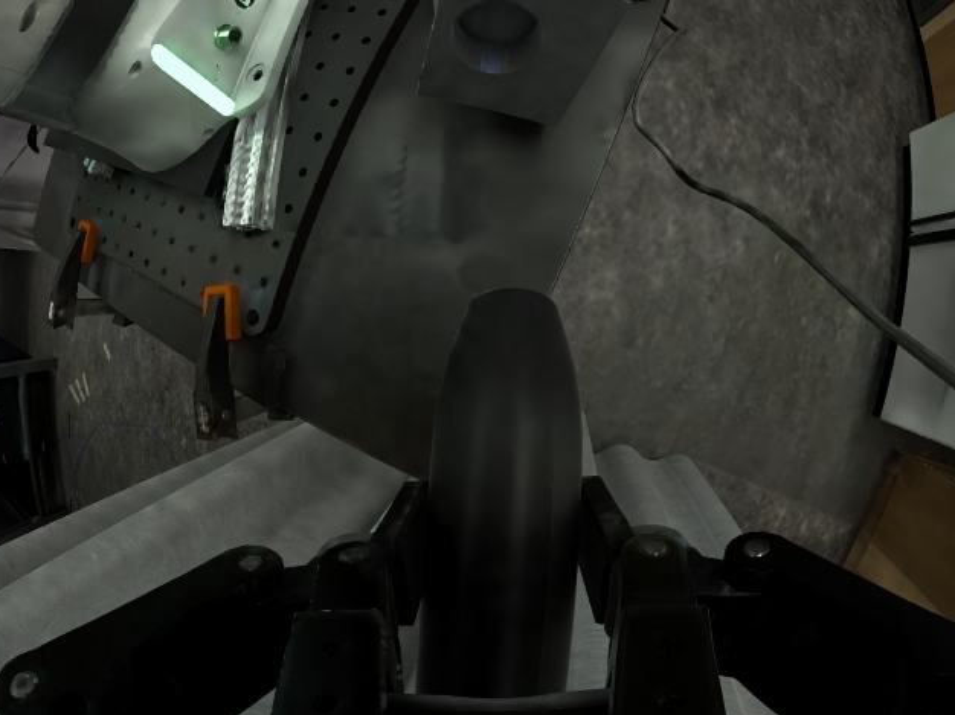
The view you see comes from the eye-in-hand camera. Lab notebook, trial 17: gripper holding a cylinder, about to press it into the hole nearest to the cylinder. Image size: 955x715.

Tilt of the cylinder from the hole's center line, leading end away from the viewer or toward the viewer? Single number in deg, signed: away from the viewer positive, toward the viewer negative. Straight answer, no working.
0

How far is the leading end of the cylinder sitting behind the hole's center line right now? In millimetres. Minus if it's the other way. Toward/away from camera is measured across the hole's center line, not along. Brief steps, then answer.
Leading end at (512, 304), hole at (496, 38)
Gap along the axis ≈ 134.8 mm
Pushed straight in, it lands at (511, 47)
Its miss has a component of 8.4 px away from the viewer
Scale that way ≈ 1.73 px/mm
Offset = 8.4 / 1.73 = 4.9 mm
Answer: 4.9

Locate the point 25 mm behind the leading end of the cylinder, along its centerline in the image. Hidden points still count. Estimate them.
(509, 390)

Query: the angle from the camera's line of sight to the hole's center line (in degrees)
30

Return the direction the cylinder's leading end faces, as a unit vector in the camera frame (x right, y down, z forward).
[0.06, -0.96, 0.29]
